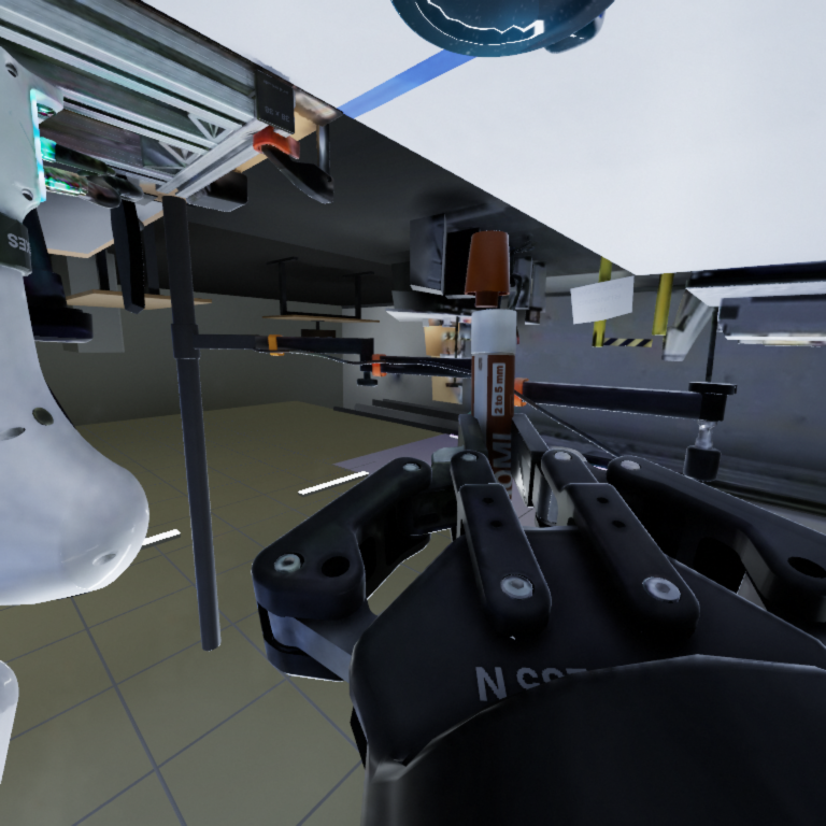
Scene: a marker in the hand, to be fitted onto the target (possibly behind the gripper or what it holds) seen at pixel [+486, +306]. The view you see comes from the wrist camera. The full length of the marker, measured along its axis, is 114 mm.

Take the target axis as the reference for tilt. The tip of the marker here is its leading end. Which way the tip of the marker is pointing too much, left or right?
It points too much to the left.
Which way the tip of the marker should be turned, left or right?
It should be turned to the right.
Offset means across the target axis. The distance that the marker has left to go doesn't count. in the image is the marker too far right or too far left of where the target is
too far right
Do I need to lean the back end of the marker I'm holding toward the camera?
No.
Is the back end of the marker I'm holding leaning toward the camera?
Yes.
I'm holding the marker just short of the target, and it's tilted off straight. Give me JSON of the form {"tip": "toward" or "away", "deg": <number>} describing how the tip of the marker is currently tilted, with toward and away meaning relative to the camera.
{"tip": "away", "deg": 4.7}
